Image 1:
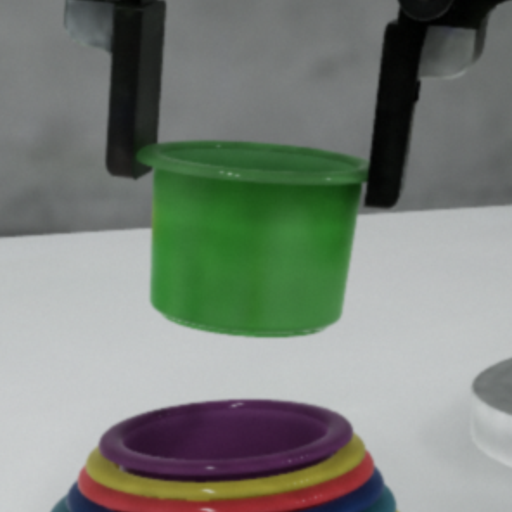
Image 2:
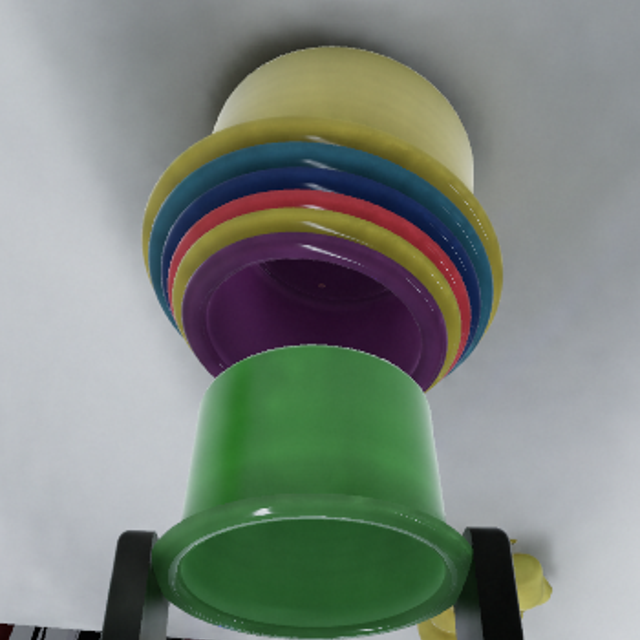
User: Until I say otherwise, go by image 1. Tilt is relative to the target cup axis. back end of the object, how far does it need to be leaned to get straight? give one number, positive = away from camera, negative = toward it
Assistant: +2°
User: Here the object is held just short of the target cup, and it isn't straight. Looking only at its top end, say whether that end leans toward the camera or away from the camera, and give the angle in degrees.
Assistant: Toward the camera, 2°
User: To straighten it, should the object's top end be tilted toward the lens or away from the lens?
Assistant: Away from the lens, 2 degrees.
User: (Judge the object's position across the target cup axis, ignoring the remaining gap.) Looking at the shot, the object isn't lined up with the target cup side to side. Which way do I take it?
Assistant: Left
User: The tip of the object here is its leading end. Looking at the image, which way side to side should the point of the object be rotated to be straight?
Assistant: Right
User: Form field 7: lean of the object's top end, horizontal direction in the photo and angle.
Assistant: Right, 8°
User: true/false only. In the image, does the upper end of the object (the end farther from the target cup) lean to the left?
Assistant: false
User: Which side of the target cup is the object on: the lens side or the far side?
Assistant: the far side
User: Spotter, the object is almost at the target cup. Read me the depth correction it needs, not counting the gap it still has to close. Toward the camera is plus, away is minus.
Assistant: +8 mm
